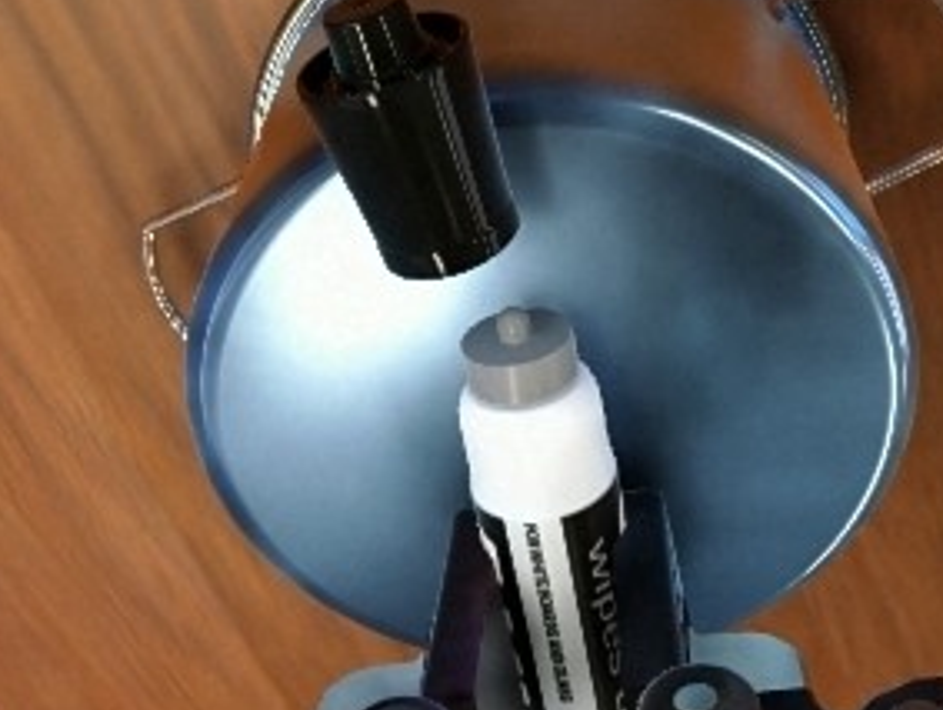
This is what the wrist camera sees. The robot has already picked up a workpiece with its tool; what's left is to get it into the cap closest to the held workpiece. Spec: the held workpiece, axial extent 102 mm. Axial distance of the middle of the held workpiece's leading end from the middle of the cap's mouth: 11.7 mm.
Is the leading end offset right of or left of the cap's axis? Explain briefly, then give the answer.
Leading end at (510, 307), cap at (452, 239)
Gap along the axis ≈ 11.7 mm
Pushed straight in, it lands at (478, 221)
Its miss has a component of 31.4 px right
Scale that way ≈ 9.27 px/mm
Offset = 31.4 / 9.27 = 3.4 mm
Answer: Right
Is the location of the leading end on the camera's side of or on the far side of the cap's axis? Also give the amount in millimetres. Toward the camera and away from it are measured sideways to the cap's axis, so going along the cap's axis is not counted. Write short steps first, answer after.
Leading end at (510, 307), cap at (452, 239)
Gap along the axis ≈ 11.7 mm
Pushed straight in, it lands at (478, 221)
Its miss has a component of 7.8 px away from the camera
Scale that way ≈ 4.46 px/mm
Offset = 7.8 / 4.46 = 1.7 mm
Answer: Far side, 1.7 mm
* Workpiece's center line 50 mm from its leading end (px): (578, 651)
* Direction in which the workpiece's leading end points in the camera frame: [-0.17, -0.90, -0.40]
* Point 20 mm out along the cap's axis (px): (507, 383)
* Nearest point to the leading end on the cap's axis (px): (485, 326)
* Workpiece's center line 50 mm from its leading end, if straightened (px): (625, 617)
